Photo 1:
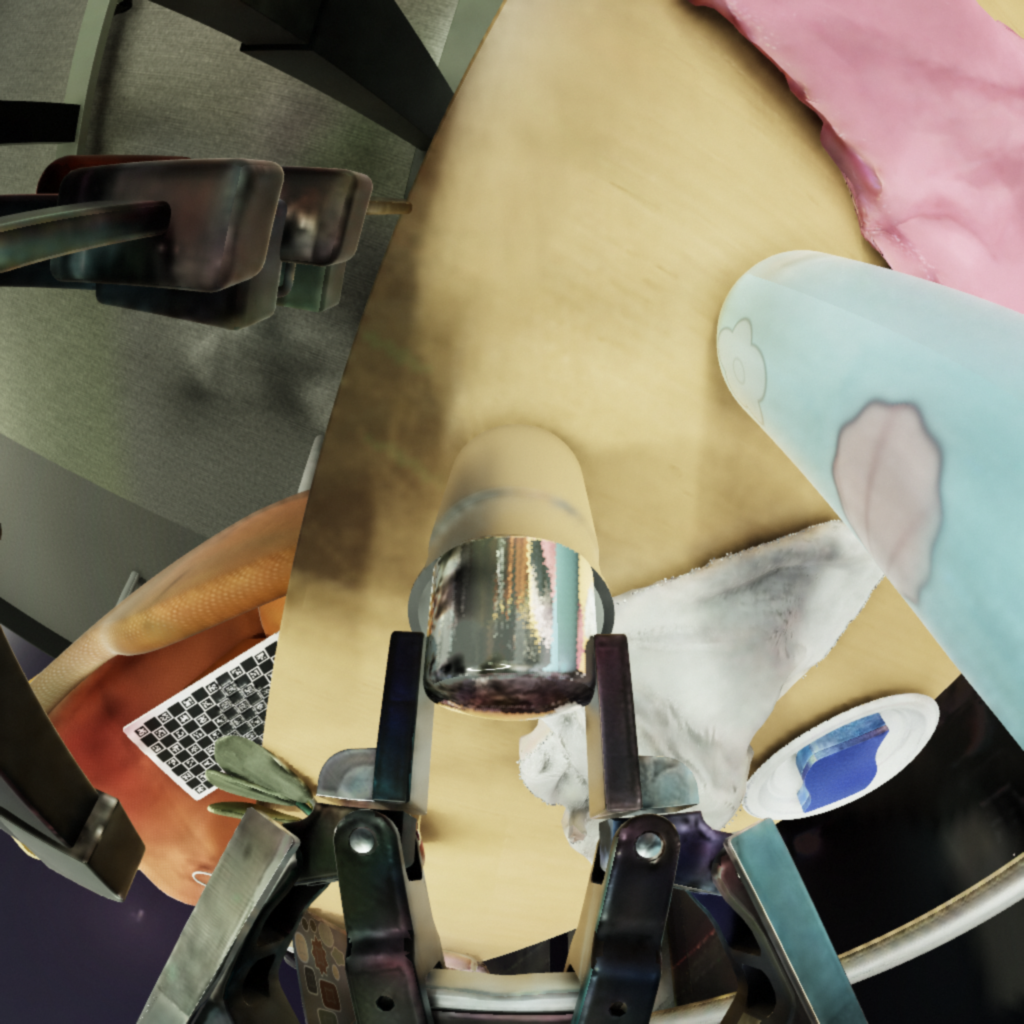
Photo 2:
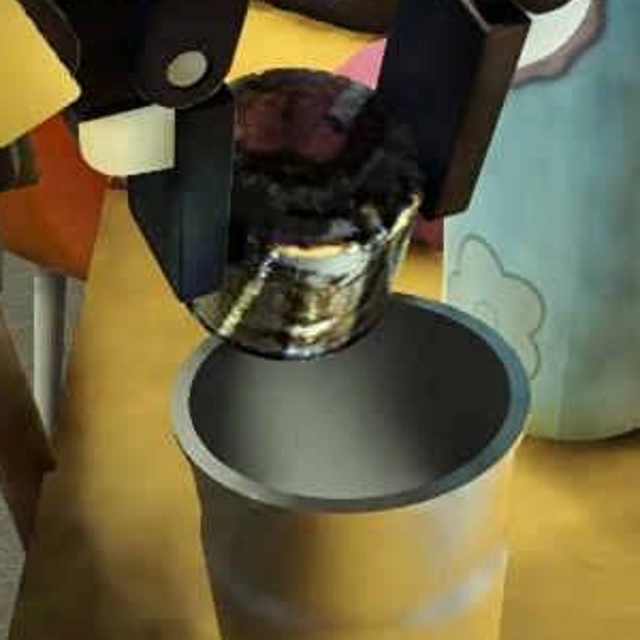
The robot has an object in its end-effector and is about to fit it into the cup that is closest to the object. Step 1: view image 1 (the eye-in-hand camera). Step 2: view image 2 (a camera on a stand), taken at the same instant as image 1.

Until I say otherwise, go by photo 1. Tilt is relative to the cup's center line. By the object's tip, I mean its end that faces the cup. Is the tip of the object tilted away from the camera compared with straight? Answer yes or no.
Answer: no
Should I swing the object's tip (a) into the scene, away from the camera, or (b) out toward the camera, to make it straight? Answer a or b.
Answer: a
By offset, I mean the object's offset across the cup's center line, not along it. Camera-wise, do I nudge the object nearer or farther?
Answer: farther
